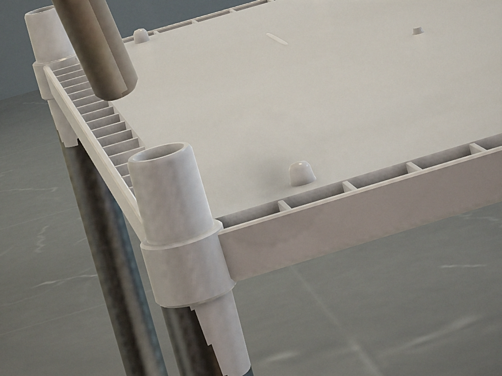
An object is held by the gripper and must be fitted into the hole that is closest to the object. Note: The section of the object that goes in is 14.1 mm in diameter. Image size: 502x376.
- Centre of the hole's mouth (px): (158, 152)
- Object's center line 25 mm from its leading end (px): (88, 19)
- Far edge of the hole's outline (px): (157, 147)
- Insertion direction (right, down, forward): [0.25, 0.94, 0.23]
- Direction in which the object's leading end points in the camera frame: [0.33, 0.84, 0.42]
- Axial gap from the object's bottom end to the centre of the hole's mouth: 0.020 m
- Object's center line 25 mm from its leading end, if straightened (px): (96, 12)
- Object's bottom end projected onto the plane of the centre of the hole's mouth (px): (136, 154)
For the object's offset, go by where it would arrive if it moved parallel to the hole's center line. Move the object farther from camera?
No
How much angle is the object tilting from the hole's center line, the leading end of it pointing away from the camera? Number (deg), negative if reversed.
11
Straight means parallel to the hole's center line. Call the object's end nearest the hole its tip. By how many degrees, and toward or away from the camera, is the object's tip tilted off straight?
11 degrees, away from the camera.
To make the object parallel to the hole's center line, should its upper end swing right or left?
Right
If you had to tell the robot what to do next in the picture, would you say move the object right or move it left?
I'd say move it right.
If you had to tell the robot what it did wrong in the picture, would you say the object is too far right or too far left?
I'd say it's too far left.
